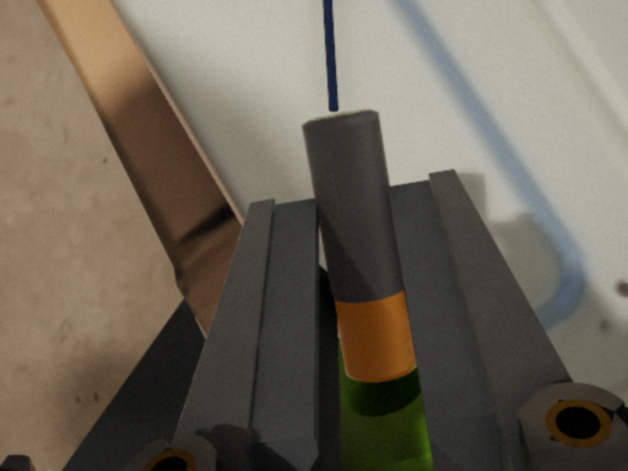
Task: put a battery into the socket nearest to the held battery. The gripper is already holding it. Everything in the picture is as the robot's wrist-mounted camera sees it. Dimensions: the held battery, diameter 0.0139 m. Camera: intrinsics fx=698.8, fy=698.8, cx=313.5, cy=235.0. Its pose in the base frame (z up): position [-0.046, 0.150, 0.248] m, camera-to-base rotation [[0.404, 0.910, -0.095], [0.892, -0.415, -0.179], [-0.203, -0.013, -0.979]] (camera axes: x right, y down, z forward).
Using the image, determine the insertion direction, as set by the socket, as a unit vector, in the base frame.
[0.86, -0.08, -0.50]
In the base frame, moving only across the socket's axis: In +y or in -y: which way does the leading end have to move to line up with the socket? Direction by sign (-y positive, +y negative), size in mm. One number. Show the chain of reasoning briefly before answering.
Move right ≈ -0.3 mm, along [-0.01, 0.98, -0.17]
Move away from the camera ≈ 0.4 mm, along [-0.51, -0.16, -0.85]
y: -0.3 × 0.98 + 0.4 × -0.16 = -0.4 mm
So: +0.4
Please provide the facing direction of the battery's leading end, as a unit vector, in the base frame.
[0.93, -0.28, -0.25]
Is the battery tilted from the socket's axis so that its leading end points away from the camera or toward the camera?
Toward
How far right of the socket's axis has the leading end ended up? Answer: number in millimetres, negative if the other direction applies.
+0.3
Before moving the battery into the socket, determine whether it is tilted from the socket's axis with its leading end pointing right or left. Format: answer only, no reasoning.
Left
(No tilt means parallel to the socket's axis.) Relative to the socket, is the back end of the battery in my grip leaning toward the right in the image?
Yes
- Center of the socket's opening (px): x=385, y=384
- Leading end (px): x=382, y=374
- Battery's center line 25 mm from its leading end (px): x=362, y=250
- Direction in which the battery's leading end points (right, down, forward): [0.18, 0.96, 0.21]
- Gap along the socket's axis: 2.7 mm
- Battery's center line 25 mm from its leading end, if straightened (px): x=335, y=271
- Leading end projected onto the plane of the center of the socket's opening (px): x=387, y=385
